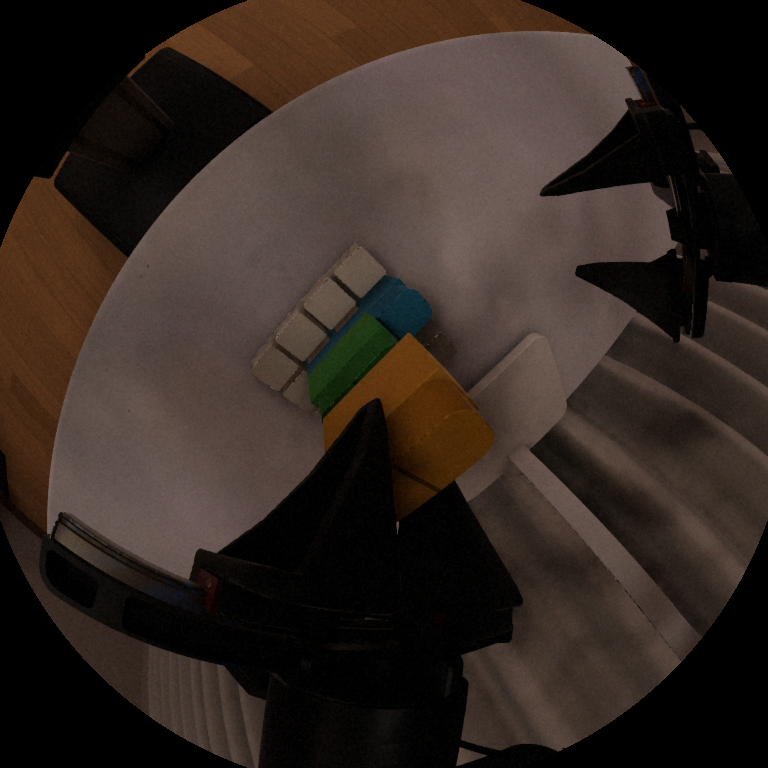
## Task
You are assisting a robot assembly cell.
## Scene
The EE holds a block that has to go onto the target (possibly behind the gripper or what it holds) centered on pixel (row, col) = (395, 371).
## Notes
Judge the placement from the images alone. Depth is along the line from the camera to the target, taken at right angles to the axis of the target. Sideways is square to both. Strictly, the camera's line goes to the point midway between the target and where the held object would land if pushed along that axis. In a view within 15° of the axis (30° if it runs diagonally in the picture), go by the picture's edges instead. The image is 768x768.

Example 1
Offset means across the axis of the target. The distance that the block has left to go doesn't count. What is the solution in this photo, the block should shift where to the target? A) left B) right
A

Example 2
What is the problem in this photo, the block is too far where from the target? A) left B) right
B

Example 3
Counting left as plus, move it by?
6 mm

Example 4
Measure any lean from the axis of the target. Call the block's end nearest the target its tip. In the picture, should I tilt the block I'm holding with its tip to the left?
Yes

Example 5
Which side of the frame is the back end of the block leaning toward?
Left

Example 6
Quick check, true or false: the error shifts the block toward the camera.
True

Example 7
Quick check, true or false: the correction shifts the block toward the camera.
False

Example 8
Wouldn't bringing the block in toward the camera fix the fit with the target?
No
